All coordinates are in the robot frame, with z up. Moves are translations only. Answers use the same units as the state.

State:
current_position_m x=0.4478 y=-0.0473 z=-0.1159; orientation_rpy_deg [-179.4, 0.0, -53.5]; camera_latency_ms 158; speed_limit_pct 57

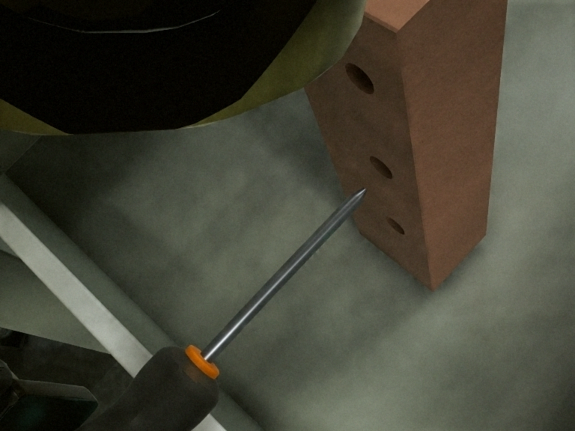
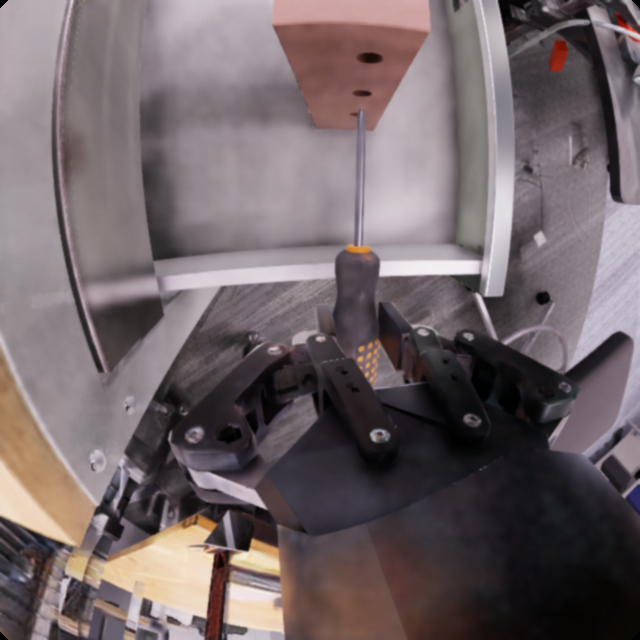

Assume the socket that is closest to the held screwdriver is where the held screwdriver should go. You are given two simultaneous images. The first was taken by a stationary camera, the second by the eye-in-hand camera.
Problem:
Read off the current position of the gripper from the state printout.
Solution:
x=0.4478 y=-0.0473 z=-0.1159
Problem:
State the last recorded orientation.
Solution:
[-179.4, 0.0, -53.5]
